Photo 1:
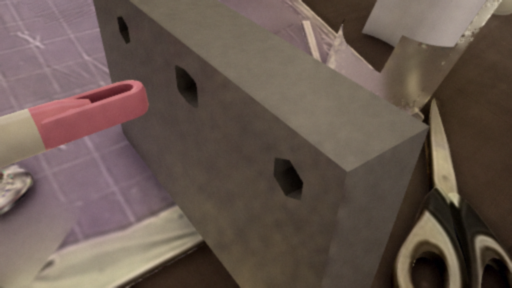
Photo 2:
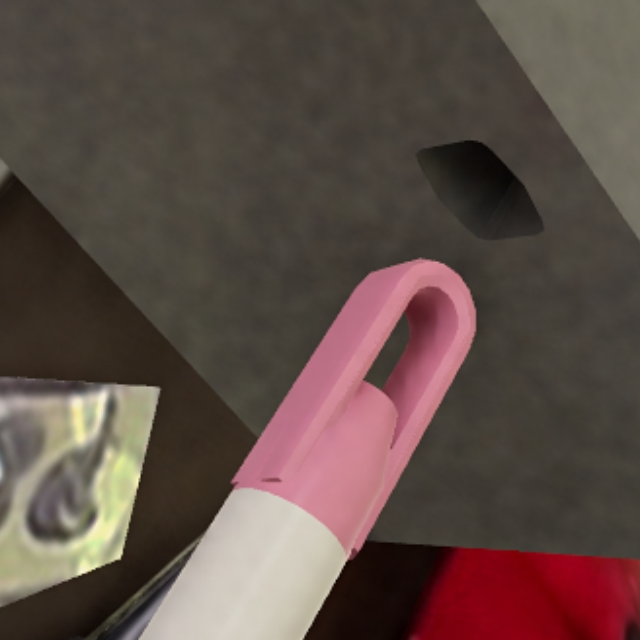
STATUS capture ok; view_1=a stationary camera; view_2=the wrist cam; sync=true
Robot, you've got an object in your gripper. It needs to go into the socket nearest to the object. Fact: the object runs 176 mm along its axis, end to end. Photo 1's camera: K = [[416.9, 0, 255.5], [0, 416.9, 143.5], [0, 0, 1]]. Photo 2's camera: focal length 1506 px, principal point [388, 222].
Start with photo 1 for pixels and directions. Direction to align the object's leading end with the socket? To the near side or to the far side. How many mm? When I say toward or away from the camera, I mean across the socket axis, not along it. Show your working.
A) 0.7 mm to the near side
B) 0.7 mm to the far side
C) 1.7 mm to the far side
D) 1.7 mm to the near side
Photo 1: leading end at [145, 93], socket at [186, 86]
Photo 2: leading end at [436, 277], socket at [479, 192]
Let g be the gap along the axis, d the offset away from photo 1's camera, and s the offset downward in photo 1
s ≈ -2.1 mm
In photo 1 it looks 13.0 mm out along the axis: 0.93 g + 0.37 d = 13.0
In photo 2 it looks 0.7 mm across the axis (right is positive): -1.0 d - 0.02 s = 0.7
Solving: g = 14.2 mm, d = -0.7 mm
Answer: B
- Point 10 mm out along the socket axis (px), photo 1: [159, 95]
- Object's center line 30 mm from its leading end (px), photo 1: [47, 126]
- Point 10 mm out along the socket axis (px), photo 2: [442, 254]
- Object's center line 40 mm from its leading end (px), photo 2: [250, 591]
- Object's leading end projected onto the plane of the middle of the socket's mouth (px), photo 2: [491, 186]
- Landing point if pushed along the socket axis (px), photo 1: [185, 80]
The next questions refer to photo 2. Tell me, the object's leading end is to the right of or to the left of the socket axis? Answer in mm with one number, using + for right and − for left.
0.7
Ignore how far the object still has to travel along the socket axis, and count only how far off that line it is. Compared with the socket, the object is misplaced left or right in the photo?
Right
